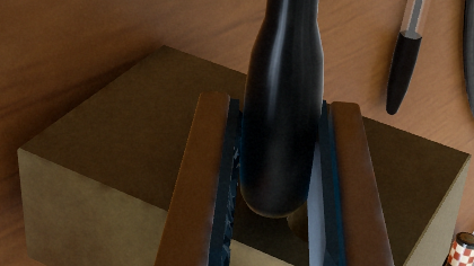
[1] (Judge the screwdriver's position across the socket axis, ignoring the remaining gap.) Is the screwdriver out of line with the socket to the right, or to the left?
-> left
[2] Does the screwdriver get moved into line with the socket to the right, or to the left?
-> right
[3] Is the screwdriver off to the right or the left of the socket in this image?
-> The left
